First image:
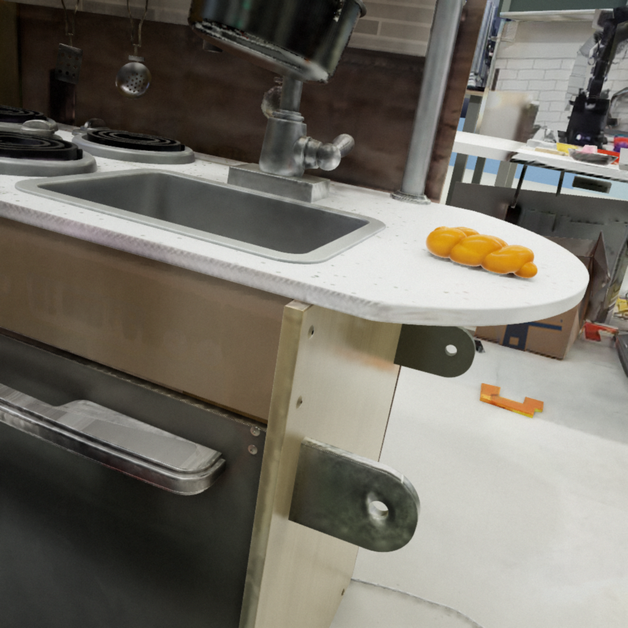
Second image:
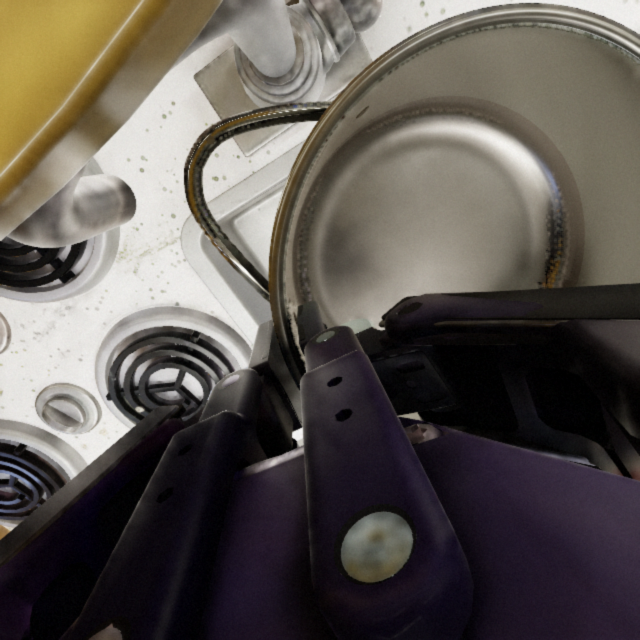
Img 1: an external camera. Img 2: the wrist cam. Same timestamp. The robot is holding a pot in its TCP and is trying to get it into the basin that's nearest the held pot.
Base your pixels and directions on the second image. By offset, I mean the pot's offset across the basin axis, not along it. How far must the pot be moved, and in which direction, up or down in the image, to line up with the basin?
30 mm down
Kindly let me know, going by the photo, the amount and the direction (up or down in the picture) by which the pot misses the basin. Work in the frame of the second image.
Up, 30 mm
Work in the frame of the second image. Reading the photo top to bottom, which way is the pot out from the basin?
Toward the top
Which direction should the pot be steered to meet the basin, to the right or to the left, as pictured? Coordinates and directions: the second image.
It should be steered to the right.
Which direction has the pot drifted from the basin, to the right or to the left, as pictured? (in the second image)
It has drifted to the left.
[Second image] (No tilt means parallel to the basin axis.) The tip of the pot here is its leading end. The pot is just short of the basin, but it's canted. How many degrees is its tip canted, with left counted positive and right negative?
+3°
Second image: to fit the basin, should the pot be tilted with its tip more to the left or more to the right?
right
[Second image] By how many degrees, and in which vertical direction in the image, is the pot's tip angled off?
13° down
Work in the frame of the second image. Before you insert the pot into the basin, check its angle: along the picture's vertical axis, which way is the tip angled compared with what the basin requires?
Down
